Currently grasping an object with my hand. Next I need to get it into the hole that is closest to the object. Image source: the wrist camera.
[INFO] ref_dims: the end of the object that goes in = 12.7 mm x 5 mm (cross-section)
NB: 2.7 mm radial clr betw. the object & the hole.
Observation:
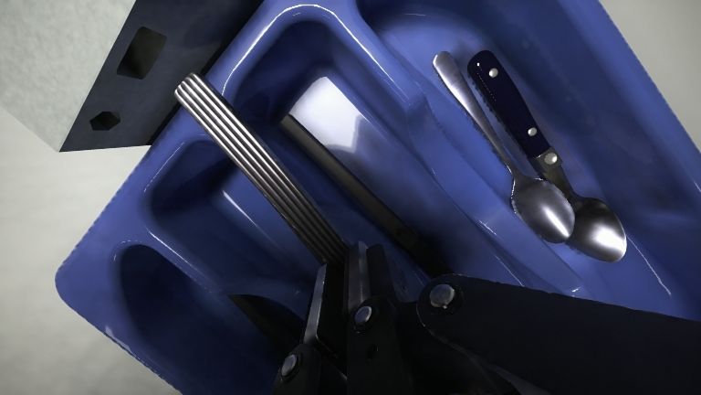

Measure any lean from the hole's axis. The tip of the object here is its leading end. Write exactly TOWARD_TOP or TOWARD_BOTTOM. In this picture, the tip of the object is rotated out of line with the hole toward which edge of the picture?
TOWARD_TOP
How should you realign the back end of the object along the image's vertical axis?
Tilt it up
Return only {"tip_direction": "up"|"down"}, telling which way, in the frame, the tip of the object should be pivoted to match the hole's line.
{"tip_direction": "down"}
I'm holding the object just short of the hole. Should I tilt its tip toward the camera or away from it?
Away from the camera.
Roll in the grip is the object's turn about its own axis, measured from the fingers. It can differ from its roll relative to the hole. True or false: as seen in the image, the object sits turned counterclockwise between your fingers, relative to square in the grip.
True
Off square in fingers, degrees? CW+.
-2.8°
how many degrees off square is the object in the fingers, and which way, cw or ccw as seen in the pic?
2.8° ccw
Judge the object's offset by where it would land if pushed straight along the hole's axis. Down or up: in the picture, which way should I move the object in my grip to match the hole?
down
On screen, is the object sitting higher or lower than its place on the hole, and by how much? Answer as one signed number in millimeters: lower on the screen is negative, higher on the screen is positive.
+3 mm
